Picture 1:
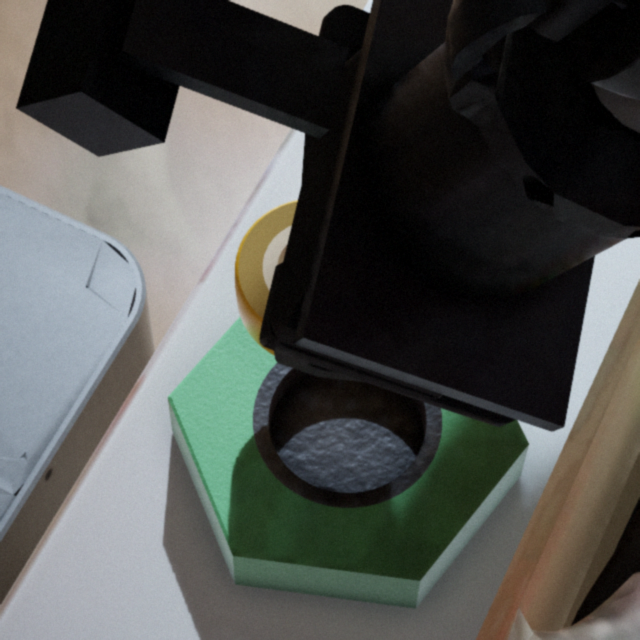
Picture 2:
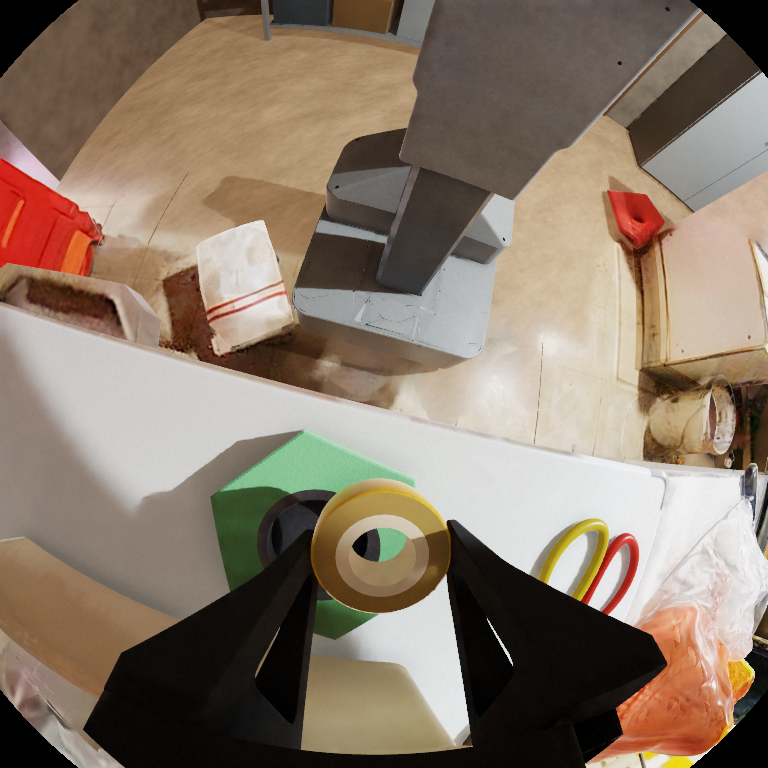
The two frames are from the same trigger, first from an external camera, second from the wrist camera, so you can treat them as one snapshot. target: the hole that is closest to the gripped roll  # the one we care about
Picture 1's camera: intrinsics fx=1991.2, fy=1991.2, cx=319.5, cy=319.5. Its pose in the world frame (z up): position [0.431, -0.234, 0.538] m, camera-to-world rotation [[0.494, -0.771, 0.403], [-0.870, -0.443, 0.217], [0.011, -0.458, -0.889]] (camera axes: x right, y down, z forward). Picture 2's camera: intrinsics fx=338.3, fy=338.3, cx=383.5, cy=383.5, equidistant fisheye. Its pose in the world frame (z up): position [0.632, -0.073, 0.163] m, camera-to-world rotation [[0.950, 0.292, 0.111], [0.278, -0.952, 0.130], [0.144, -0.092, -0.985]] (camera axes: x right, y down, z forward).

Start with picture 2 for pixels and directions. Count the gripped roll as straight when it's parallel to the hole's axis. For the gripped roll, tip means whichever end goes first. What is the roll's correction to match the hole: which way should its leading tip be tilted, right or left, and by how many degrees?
Left, 3.1 degrees

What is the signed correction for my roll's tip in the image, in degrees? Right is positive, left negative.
-3.1°

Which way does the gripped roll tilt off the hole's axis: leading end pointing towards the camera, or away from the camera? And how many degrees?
0.3° towards

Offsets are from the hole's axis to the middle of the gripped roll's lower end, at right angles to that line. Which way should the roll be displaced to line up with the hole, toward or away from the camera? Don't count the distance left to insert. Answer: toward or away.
away
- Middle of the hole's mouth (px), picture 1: (347, 419)
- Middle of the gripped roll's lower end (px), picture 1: (314, 296)
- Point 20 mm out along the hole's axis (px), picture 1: (349, 389)
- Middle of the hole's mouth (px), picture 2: (318, 548)
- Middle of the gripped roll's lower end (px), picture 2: (378, 536)
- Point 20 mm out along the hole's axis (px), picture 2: (316, 568)
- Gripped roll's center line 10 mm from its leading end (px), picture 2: (380, 547)
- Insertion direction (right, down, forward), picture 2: [-0.14, 0.09, 0.99]
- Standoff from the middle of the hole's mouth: 26.7 mm
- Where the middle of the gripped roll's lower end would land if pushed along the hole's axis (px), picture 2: (370, 515)
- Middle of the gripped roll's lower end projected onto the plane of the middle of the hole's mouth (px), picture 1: (313, 339)

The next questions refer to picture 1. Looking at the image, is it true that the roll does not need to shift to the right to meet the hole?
No
